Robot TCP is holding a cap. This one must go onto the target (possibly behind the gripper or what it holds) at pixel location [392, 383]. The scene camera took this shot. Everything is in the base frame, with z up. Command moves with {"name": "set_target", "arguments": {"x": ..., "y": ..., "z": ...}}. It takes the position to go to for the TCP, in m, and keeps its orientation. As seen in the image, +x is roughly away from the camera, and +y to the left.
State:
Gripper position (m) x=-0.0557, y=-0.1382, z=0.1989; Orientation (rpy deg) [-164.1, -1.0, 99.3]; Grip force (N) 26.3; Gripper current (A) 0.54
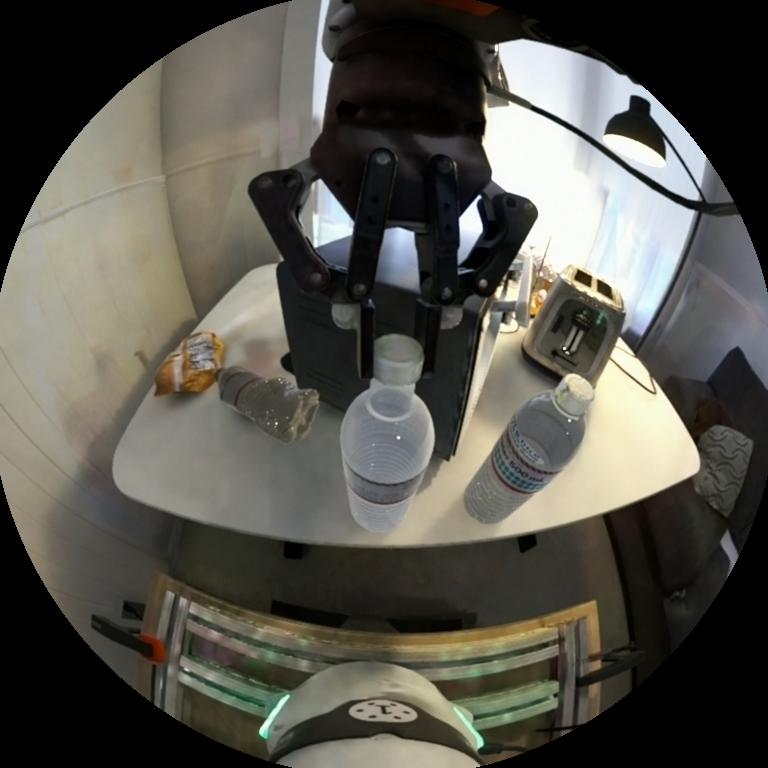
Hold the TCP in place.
{"name": "set_target", "arguments": {"x": -0.0557, "y": -0.1382, "z": 0.1989}}
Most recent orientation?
[-164.1, -1.0, 99.3]
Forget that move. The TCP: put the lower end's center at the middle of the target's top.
{"name": "set_target", "arguments": {"x": -0.0594, "y": -0.1372, "z": 0.1922}}
